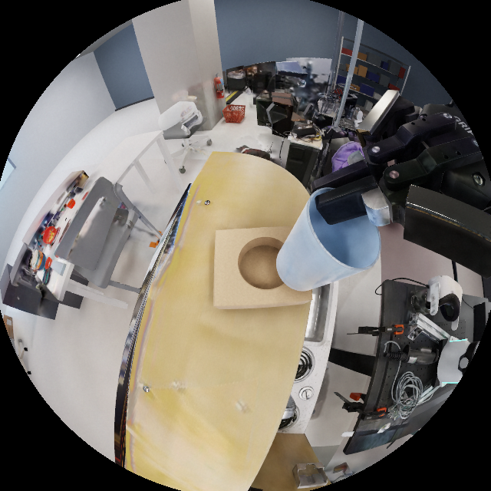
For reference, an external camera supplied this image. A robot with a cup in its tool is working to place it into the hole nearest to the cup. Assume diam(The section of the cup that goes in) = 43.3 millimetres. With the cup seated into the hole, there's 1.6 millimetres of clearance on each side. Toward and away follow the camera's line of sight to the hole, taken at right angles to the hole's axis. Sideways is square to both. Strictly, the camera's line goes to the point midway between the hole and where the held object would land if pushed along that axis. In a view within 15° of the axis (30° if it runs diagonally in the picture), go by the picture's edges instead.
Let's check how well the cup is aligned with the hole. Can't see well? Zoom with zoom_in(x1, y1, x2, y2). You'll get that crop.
zoom_in(180, 170, 370, 360)
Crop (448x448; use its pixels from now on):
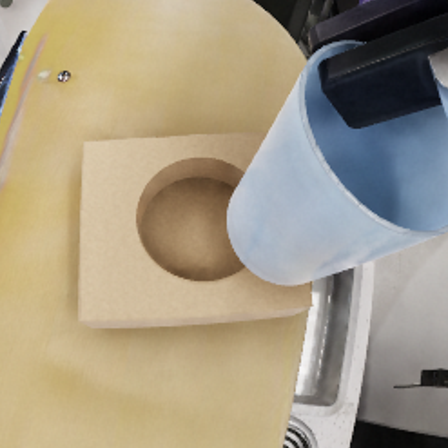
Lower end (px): (283, 226)
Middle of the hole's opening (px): (202, 215)
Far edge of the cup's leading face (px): (300, 177)
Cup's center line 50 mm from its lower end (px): (363, 159)
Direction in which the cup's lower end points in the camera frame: [-0.12, 0.42, 0.90]
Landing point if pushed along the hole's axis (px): (280, 229)
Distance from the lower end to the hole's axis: 28 mm
